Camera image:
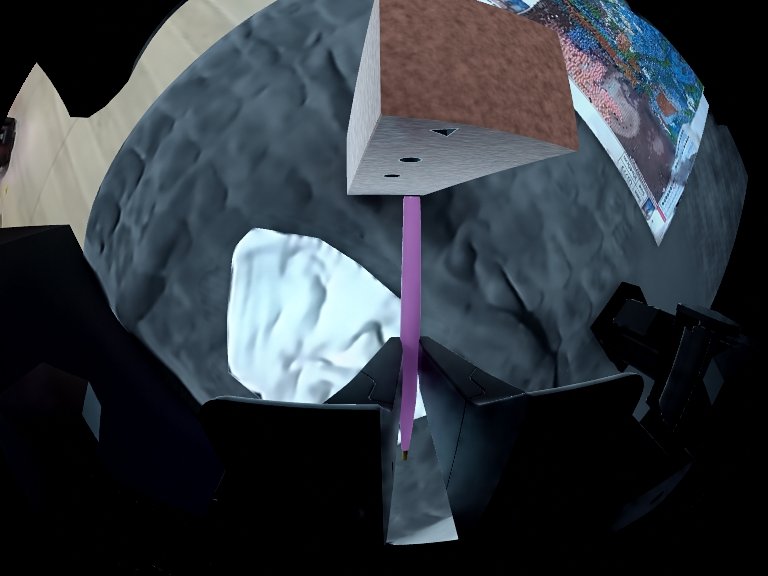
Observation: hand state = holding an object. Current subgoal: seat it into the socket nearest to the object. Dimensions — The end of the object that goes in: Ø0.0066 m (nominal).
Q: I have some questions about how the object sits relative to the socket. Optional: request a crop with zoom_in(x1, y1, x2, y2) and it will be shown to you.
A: zoom_in(330, 100, 520, 290)
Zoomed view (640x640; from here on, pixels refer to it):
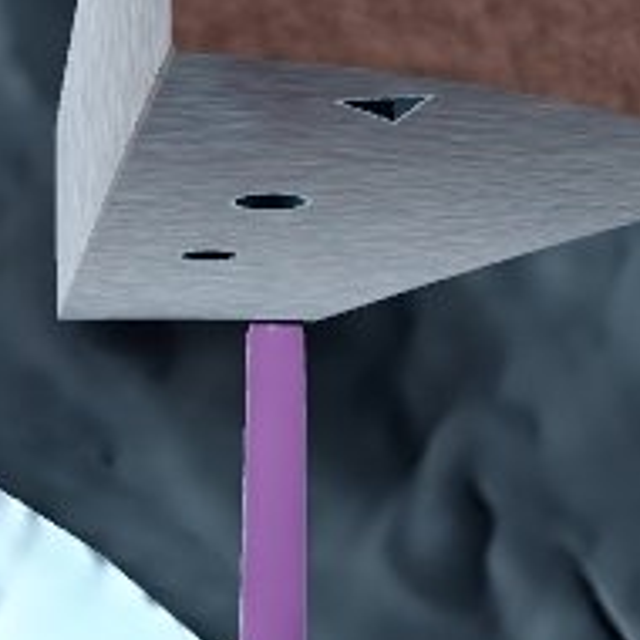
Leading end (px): (275, 324)
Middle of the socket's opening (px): (270, 202)
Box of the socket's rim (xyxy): [234, 193, 306, 210]
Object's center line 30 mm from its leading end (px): (273, 626)
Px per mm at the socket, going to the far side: 2.3
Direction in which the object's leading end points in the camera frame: [-0.01, -0.95, -0.31]
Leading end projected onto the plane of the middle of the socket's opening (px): (273, 194)
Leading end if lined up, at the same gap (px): (273, 328)
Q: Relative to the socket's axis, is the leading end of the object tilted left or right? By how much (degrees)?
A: Right, 1 degree
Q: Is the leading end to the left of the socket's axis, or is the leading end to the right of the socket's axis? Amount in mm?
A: Right, 0.2 mm
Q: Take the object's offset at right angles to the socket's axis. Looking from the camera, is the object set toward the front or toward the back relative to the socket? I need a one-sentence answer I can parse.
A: It is set toward the front.
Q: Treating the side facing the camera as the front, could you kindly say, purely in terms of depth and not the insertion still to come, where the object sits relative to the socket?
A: In front of it
